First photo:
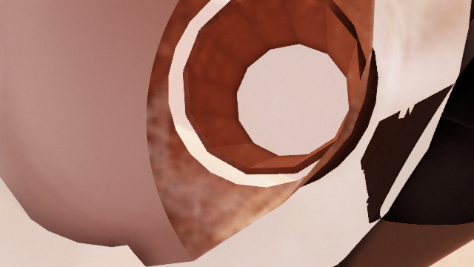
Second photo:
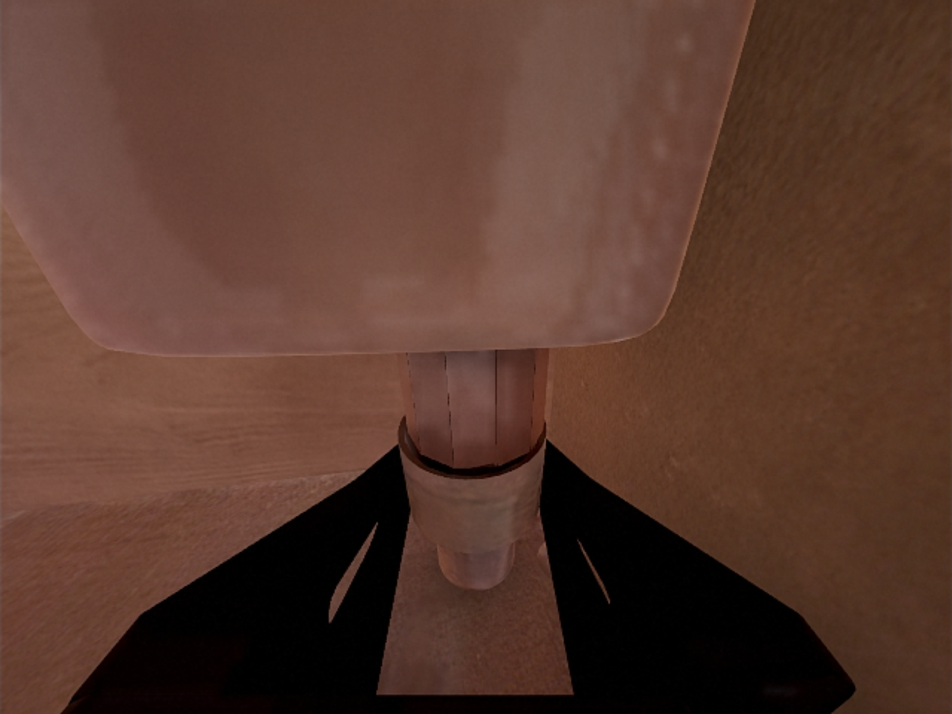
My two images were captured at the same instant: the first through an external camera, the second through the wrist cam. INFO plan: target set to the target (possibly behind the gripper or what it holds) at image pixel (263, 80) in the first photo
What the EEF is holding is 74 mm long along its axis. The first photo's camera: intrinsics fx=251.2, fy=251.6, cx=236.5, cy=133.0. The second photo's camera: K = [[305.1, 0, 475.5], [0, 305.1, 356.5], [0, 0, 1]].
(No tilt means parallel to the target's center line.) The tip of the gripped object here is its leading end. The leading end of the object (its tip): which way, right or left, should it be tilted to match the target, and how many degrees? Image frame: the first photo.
Left, 2°
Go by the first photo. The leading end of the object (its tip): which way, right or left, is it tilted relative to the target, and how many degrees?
Right, 2°
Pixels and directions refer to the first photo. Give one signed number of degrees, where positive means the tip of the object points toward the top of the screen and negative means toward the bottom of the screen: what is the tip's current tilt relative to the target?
2
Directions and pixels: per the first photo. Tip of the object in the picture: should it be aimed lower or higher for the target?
lower
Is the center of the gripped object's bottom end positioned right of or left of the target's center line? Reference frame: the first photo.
left
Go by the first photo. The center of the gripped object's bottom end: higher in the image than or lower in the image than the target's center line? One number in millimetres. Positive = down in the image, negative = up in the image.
1.1
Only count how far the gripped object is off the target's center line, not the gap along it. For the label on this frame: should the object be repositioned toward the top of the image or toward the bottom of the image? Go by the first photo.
Top
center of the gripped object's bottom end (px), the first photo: (252, 85)
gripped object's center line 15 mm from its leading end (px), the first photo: (220, 70)
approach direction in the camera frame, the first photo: [0.35, 0.00, 0.94]
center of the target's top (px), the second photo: (475, 420)
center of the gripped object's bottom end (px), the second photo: (472, 422)
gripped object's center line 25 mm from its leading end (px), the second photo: (473, 479)
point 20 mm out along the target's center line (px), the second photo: (477, 469)
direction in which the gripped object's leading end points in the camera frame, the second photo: [-0.02, -0.89, -0.46]
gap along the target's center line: 2.0 mm
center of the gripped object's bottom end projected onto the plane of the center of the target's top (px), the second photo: (471, 416)
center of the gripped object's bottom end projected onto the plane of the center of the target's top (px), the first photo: (255, 86)
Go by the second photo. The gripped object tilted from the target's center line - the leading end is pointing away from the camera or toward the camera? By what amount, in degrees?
2° toward
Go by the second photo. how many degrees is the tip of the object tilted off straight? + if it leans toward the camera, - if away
+2°
